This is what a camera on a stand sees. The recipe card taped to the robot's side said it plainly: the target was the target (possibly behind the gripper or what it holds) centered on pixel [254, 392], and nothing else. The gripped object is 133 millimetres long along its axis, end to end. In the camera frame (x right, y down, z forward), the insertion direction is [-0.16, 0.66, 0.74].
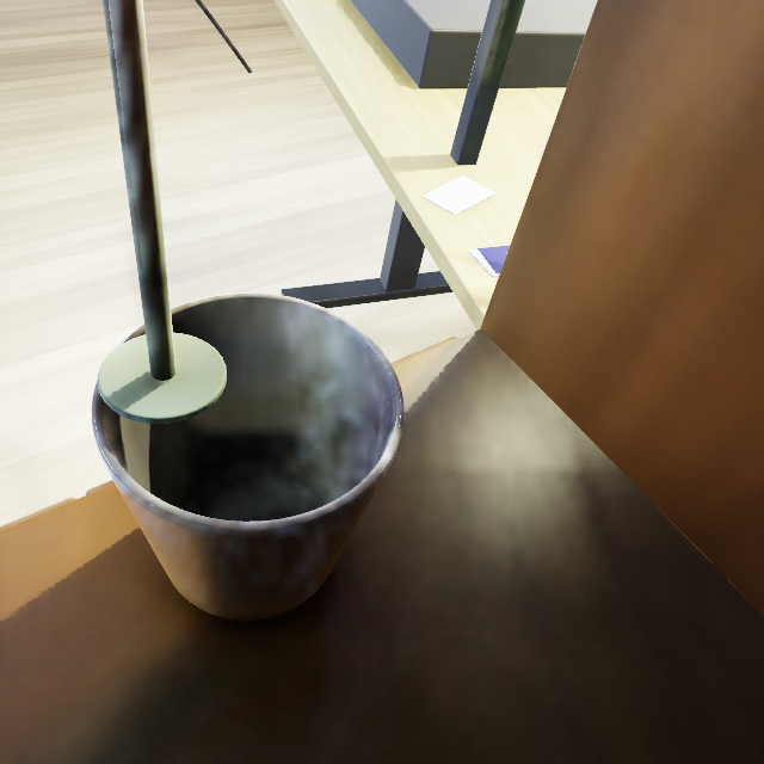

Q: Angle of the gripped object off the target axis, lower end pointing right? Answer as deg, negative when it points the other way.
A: -0.5
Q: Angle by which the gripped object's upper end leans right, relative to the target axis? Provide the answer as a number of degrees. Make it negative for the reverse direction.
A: 0.5
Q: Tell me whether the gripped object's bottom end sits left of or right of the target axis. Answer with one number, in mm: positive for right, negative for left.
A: -18.9
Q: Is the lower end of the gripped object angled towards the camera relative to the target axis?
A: yes
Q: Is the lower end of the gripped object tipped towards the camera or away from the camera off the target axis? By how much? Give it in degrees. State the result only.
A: towards, 3.1°
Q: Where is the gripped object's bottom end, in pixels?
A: (164, 378)
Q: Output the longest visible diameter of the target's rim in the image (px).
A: 294 px
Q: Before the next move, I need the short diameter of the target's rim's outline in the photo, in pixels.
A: 223 px
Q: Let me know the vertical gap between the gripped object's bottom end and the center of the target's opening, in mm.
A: 3.4 mm
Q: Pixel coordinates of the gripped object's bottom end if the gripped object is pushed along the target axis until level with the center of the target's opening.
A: (165, 389)
